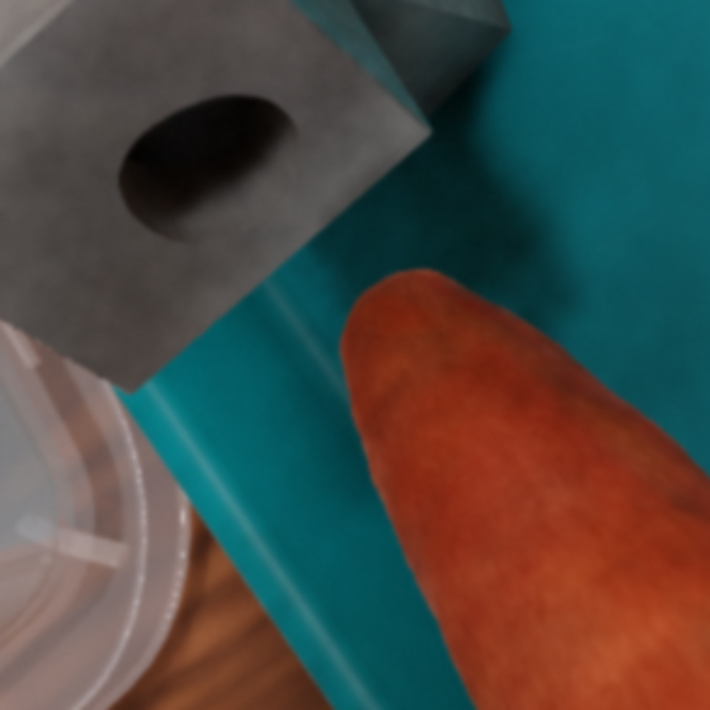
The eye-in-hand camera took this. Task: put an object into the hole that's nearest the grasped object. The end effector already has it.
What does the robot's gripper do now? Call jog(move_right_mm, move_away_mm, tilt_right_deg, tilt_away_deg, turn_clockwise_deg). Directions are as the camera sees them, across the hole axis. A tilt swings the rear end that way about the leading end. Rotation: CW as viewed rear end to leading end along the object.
jog(-6.7, -1.7, -2, 4, 0)
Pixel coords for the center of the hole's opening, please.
x=213, y=169
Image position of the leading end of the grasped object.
x=388, y=298
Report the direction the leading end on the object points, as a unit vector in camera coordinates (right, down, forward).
[-0.48, -0.59, 0.66]
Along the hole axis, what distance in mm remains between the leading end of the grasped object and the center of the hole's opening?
18.9 mm
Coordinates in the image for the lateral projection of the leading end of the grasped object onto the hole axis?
x=291, y=326
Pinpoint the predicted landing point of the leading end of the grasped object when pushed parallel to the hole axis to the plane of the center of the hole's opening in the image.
x=303, y=146
